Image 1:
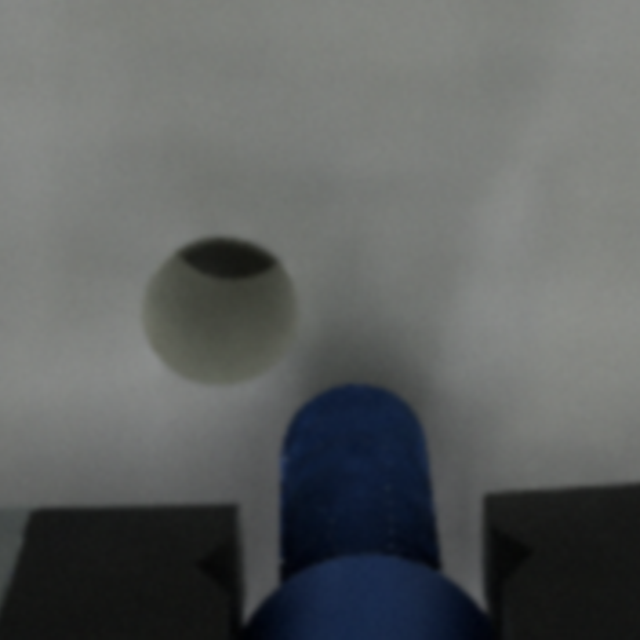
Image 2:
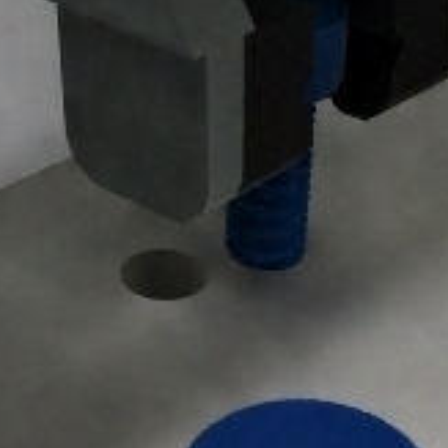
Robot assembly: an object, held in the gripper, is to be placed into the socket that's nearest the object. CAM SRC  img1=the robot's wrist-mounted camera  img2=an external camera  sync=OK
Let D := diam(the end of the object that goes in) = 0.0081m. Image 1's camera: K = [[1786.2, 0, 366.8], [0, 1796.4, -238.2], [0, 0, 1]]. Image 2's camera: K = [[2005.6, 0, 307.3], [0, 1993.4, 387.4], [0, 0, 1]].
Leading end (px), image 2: [264, 248]
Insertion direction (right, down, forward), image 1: [-0.03, -0.17, 0.99]
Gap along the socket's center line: 2.9 mm
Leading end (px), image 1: [353, 446]
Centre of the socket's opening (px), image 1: [221, 313]
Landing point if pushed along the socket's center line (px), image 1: [352, 419]
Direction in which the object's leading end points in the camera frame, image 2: [-0.06, 0.79, 0.61]
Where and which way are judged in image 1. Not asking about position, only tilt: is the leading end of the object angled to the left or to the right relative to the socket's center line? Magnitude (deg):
Left, 0.5°
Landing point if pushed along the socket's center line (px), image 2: [263, 272]
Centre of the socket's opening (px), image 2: [164, 273]
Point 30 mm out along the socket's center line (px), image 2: [171, 9]
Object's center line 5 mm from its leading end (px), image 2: [267, 207]
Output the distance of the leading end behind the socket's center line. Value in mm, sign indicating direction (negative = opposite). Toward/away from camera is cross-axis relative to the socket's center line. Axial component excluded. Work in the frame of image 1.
6.4
